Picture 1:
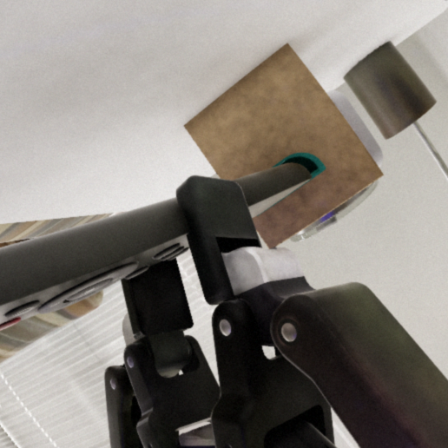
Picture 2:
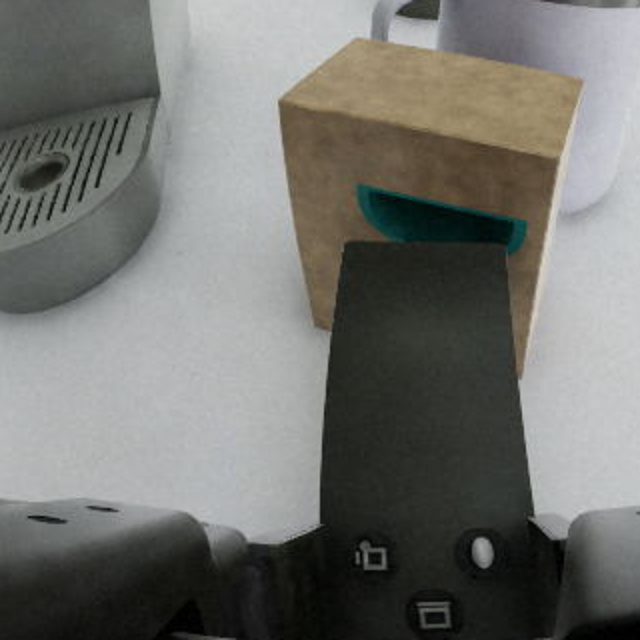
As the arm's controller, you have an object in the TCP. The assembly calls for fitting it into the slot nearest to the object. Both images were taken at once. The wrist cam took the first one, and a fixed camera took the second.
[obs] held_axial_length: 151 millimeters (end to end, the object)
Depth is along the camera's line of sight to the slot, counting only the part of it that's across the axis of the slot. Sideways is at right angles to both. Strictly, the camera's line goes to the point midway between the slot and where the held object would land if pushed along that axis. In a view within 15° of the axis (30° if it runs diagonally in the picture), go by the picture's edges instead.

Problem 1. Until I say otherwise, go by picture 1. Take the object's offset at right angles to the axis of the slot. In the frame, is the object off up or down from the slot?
down
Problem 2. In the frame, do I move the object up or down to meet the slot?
up
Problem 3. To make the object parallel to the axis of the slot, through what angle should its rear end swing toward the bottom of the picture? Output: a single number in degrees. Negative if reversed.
-3.1
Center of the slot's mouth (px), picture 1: [281, 180]
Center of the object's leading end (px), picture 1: [277, 185]
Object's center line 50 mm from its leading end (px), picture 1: [215, 210]
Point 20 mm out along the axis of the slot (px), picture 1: [275, 186]
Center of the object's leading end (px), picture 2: [425, 259]
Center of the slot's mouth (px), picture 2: [438, 228]
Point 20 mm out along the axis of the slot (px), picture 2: [412, 281]
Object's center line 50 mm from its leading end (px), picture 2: [425, 464]
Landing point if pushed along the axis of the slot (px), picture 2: [441, 227]
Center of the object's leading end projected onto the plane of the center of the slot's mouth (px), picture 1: [281, 181]
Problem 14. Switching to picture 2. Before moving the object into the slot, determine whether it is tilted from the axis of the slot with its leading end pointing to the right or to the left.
Left
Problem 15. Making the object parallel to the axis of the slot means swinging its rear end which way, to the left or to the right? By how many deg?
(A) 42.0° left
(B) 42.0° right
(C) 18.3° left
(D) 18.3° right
C
